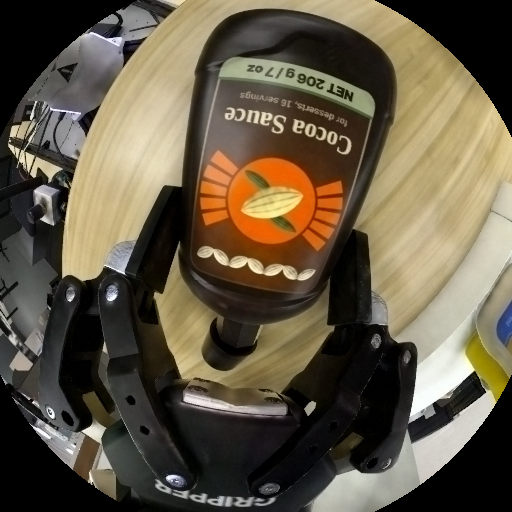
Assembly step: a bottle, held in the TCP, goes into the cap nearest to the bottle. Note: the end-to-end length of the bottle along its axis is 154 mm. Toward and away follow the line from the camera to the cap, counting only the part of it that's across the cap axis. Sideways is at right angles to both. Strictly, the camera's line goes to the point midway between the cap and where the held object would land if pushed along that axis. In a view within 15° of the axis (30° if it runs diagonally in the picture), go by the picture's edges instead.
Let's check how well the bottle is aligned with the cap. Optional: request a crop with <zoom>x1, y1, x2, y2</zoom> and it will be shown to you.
<zoom>150, 200, 360, 410</zoom>
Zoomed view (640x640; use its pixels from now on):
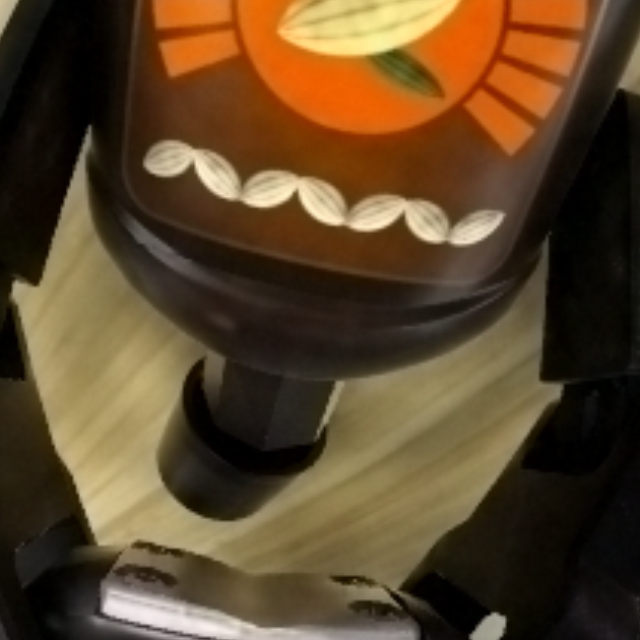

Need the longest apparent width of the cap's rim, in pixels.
137 px

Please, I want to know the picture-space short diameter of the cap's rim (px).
100 px

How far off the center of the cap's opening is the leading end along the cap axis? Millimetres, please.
4.3 mm

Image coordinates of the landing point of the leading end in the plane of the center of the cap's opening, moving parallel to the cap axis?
(260, 409)

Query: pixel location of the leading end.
(268, 397)

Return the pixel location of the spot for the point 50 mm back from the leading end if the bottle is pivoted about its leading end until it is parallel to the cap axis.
(404, 204)

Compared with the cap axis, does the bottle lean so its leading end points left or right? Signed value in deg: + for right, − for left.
14

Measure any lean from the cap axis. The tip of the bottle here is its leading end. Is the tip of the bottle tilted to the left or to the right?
The tip is tilted to the right.

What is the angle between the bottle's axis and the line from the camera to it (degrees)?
40°

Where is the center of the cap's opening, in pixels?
(258, 408)

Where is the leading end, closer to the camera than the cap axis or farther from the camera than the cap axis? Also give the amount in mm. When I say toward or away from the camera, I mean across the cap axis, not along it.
Farther, 0.2 mm

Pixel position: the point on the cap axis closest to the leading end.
(266, 397)

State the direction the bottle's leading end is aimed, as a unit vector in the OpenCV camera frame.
[-0.21, 0.86, 0.46]

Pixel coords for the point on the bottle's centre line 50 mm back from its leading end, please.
(323, 177)

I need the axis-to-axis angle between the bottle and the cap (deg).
15°
